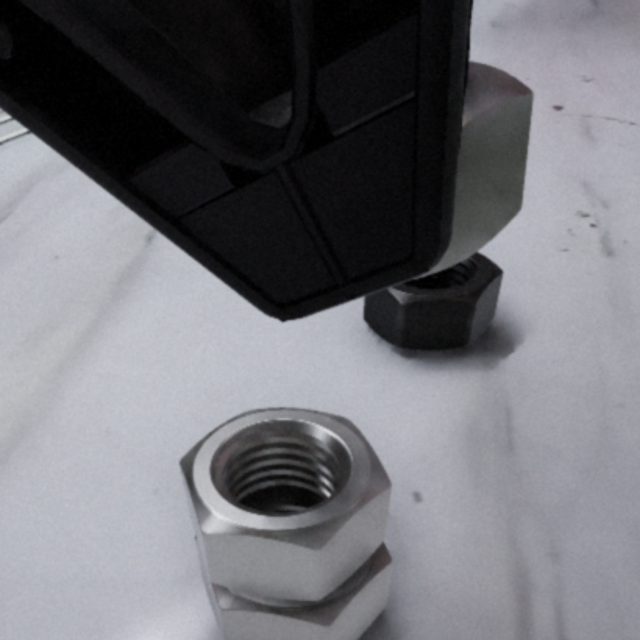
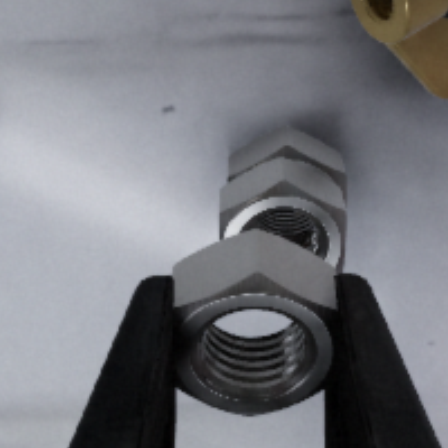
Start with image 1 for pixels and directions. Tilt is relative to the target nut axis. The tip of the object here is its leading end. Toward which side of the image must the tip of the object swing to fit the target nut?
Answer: Left
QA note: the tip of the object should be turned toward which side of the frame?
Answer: Left
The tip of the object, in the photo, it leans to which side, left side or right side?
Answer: right
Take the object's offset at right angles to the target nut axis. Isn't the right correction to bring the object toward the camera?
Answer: Yes
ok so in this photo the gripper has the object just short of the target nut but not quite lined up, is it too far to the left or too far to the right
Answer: too far to the right
